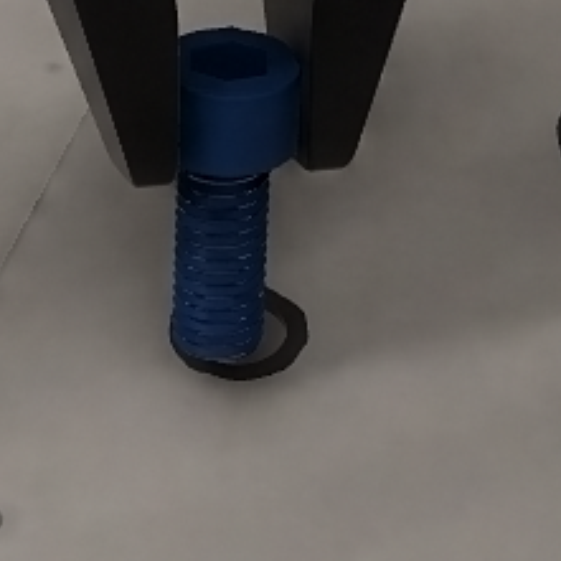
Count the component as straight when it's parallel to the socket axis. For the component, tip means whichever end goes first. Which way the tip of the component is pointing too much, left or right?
It points too much to the left.
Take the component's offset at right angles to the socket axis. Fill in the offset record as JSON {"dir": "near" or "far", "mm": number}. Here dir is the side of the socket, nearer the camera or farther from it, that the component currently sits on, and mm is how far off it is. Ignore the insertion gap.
{"dir": "near", "mm": 5.0}
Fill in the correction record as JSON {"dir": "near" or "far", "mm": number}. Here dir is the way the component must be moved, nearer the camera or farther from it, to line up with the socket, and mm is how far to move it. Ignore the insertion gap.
{"dir": "far", "mm": 5.0}
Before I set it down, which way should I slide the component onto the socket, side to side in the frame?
Right
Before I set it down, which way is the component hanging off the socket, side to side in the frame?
Left
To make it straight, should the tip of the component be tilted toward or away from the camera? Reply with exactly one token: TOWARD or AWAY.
AWAY
